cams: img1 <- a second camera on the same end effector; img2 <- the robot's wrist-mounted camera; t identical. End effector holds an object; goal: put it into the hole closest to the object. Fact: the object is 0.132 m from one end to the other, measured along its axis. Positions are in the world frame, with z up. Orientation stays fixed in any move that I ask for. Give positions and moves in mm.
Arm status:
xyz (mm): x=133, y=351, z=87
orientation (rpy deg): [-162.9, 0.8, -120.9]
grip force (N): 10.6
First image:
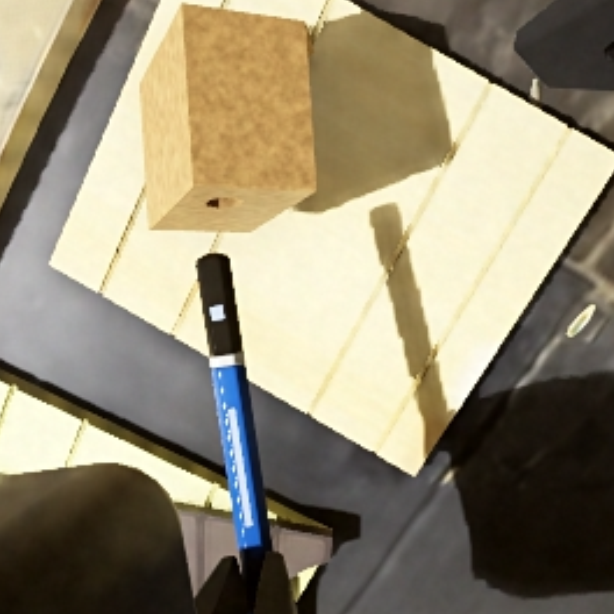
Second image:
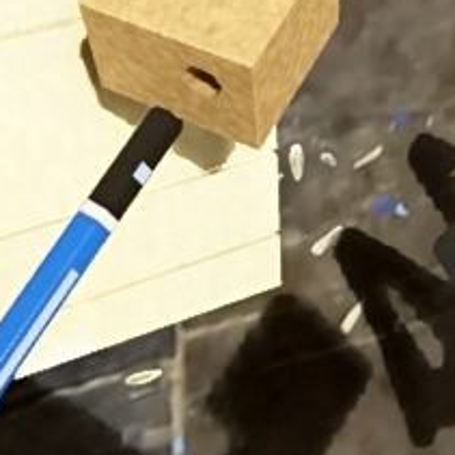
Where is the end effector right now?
x=133, y=351, z=87
